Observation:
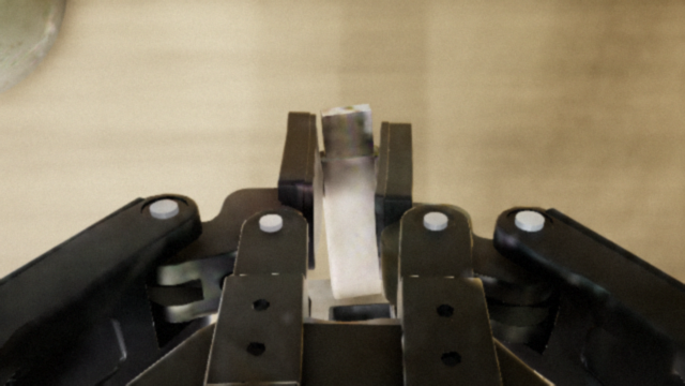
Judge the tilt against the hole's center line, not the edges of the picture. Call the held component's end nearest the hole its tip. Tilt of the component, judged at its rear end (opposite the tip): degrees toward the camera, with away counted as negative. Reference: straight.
-2°
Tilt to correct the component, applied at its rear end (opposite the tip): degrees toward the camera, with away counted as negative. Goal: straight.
2°
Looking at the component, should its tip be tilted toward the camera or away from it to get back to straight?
away
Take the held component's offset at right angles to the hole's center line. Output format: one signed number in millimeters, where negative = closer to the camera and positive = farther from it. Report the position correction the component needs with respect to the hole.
-6
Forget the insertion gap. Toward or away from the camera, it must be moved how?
Toward the camera
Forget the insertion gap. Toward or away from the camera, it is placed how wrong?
Too far away from the camera
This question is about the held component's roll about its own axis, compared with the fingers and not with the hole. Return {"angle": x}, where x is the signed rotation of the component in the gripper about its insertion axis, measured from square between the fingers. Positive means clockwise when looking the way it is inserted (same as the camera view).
{"angle": -9}
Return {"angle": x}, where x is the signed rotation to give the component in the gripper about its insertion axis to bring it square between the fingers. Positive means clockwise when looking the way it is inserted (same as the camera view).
{"angle": 9}
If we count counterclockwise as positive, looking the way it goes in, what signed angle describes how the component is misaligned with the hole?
9°
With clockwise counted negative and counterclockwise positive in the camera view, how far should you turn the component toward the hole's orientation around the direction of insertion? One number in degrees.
-9°
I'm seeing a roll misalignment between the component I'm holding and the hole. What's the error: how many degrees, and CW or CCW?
9° CCW
